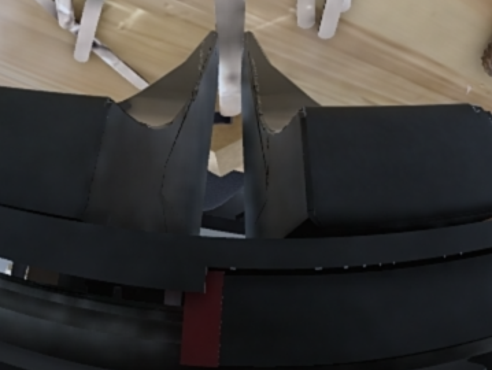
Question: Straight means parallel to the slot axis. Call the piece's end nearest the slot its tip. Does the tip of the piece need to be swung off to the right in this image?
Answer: Yes.
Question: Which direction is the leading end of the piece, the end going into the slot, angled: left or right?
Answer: left
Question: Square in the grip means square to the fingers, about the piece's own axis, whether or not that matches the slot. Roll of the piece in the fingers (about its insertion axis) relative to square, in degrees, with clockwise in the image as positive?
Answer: -7.7°
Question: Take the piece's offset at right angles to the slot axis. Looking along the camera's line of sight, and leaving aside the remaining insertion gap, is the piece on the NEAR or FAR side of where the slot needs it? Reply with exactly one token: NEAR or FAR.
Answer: NEAR
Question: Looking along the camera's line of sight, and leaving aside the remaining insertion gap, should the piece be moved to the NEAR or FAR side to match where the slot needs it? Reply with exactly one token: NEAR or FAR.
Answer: FAR
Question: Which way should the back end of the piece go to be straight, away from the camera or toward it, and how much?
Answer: Away from the camera, 7.7 degrees.
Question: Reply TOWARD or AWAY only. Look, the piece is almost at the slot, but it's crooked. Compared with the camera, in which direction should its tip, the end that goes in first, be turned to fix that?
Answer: TOWARD
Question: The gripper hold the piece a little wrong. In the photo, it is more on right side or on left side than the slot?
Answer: Right side
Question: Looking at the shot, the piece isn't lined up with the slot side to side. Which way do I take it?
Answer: Left
